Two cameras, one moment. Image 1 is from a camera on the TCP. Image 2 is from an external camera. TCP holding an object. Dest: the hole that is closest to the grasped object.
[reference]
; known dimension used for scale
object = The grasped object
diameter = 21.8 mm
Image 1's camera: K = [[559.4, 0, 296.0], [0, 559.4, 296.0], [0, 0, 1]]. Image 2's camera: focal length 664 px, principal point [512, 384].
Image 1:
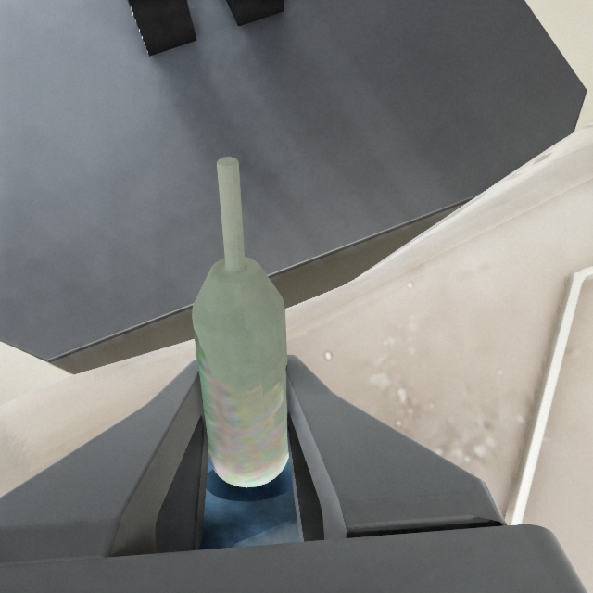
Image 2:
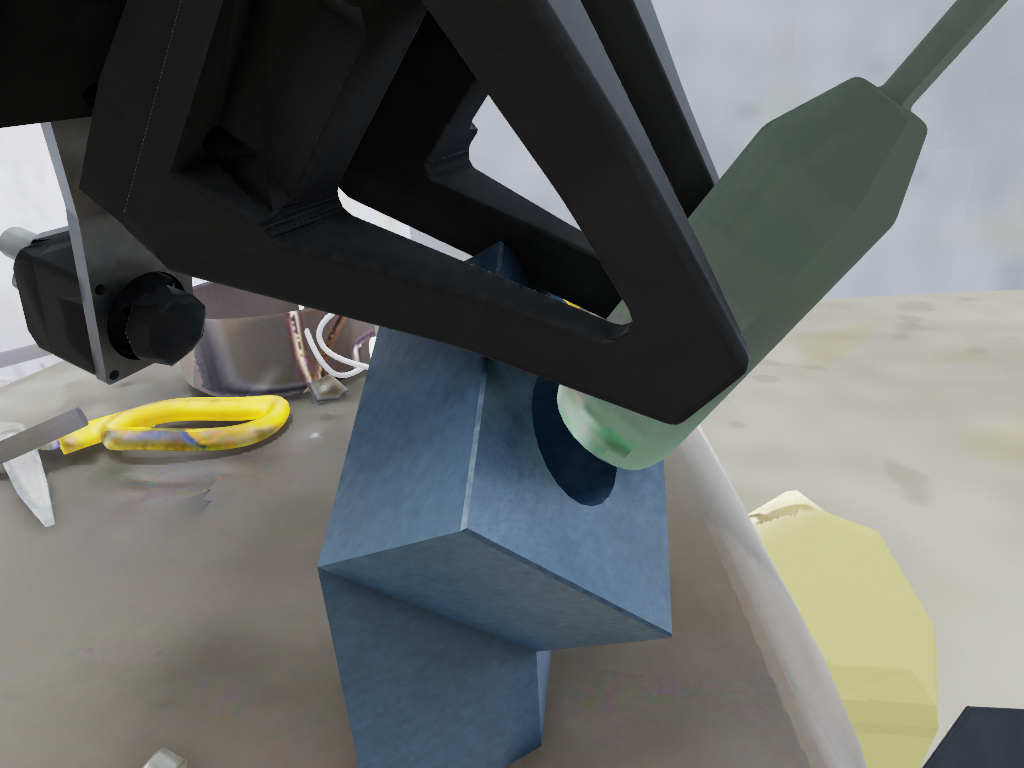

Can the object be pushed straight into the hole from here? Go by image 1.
Not yet. Swing the object's rear end 27° farther from the camera, pivoting on its leading end. Then push it straight in.

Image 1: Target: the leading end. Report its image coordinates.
[249, 456]

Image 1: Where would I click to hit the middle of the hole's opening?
[252, 477]

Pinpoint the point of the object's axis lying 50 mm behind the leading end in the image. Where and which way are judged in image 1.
[238, 305]

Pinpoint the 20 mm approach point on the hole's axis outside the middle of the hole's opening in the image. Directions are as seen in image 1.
[248, 405]

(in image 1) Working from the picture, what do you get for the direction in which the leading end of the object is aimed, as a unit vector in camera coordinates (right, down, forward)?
[0.00, 0.81, 0.58]

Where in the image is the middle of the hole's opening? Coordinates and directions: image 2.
[577, 433]

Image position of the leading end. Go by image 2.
[607, 422]

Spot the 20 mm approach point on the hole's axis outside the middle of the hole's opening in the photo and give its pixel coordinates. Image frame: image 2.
[682, 399]

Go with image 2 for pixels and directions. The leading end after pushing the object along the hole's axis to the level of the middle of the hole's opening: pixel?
[577, 431]

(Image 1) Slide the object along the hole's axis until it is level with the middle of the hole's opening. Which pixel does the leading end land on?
[250, 477]

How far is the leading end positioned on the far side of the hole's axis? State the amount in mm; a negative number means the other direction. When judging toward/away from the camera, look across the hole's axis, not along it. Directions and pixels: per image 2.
0.2
